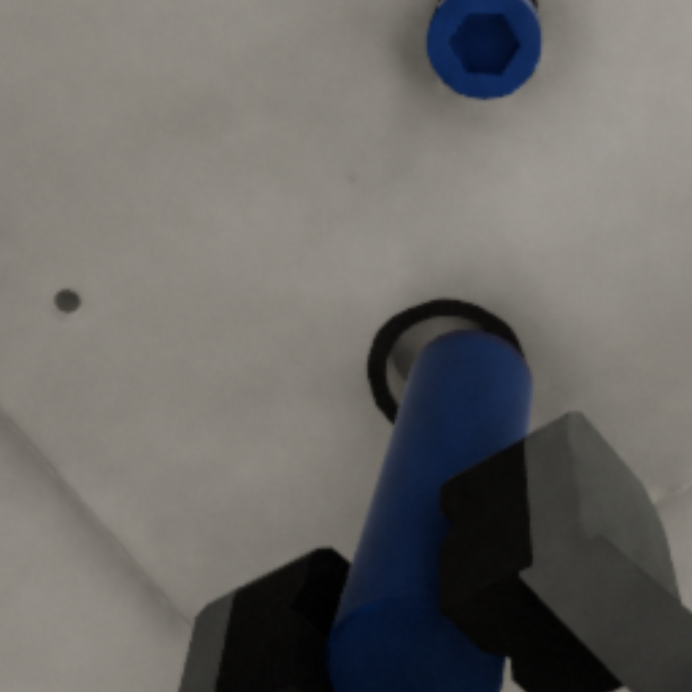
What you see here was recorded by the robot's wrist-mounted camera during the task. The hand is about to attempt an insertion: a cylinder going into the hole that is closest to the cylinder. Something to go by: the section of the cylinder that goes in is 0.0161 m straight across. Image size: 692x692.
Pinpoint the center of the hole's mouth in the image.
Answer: [448, 373]

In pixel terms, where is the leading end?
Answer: [471, 382]

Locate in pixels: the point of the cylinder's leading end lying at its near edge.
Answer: [475, 327]

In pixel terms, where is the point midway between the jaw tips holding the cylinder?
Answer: [427, 536]

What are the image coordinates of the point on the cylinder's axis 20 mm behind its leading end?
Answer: [451, 472]

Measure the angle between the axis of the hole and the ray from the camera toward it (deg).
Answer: 26

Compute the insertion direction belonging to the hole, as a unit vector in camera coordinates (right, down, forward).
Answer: [0.00, -0.28, 0.96]

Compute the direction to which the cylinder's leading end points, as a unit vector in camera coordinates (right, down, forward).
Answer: [0.08, -0.34, 0.94]

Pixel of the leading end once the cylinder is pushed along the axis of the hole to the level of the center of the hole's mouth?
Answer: [473, 352]

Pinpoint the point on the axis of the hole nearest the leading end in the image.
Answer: [444, 404]

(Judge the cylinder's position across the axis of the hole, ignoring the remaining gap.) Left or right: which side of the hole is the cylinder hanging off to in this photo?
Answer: right

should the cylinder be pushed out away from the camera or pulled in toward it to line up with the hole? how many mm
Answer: pushed out away from the camera, 3 mm

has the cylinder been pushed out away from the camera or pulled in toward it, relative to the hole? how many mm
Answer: pulled in toward the camera, 3 mm

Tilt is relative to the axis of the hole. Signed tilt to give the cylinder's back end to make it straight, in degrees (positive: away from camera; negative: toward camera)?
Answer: -4°

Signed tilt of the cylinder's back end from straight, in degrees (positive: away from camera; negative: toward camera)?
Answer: +4°
